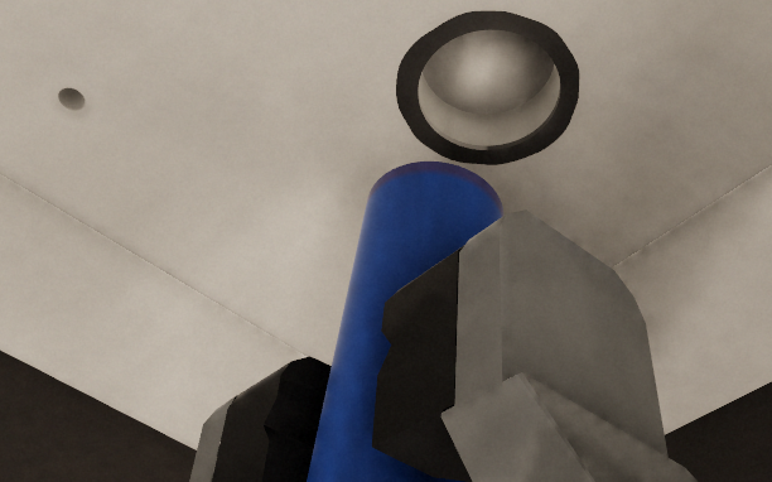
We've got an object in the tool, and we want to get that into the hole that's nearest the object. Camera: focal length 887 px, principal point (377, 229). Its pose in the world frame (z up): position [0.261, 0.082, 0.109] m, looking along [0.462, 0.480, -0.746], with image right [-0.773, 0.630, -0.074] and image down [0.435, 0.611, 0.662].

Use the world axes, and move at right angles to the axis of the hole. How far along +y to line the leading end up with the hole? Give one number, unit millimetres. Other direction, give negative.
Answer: -3
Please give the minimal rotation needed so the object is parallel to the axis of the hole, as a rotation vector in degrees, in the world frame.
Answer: [0, -5, 0]
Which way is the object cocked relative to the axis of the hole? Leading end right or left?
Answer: Right
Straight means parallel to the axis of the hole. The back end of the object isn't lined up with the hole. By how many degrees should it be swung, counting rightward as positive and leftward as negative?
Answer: +4°
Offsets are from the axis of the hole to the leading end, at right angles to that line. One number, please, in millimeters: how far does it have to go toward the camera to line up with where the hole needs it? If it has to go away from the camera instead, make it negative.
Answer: +8 mm
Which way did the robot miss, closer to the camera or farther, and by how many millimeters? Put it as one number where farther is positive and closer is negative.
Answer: +8 mm
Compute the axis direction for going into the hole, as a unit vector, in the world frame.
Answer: [0.00, 0.00, -1.00]
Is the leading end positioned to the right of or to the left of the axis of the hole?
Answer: Left
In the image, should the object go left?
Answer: No
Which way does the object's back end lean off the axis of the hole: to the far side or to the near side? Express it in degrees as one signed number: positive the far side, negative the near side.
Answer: +2
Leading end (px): (434, 211)
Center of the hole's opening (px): (488, 93)
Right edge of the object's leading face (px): (504, 214)
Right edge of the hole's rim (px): (560, 92)
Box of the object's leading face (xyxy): [367, 158, 504, 259]
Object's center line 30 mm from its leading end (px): (404, 429)
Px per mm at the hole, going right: 8.3
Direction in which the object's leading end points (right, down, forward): [0.14, -0.69, 0.71]
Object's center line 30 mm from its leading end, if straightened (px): (426, 422)
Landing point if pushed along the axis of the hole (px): (437, 147)
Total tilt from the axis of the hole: 5°
